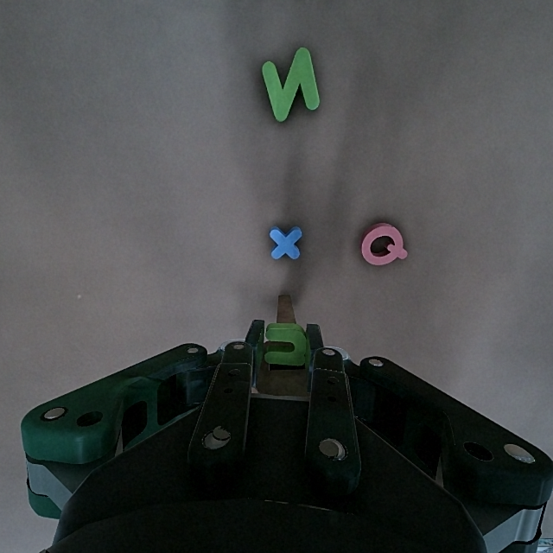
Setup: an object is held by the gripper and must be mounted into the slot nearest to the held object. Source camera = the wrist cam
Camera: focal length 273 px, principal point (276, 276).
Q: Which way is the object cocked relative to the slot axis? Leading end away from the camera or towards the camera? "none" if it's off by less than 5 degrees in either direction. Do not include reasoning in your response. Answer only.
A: towards
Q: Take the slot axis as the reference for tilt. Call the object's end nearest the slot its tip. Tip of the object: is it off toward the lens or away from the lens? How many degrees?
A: Toward the lens, 14°
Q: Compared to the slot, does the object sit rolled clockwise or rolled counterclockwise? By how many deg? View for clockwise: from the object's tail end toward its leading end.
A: clockwise, 3 degrees
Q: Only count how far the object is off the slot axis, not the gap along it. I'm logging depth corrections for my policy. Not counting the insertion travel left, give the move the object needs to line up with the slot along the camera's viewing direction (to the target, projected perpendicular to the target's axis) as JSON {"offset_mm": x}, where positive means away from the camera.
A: {"offset_mm": 3}
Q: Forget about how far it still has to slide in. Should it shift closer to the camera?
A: No
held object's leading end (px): (286, 362)
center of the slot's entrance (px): (289, 364)
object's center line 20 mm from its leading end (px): (286, 331)
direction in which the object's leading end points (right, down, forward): [0.00, 0.97, 0.23]
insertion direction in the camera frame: [0.03, 0.89, 0.46]
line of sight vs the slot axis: 45 degrees
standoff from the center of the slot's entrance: 5 mm
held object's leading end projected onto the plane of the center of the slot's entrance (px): (286, 367)
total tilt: 14 degrees
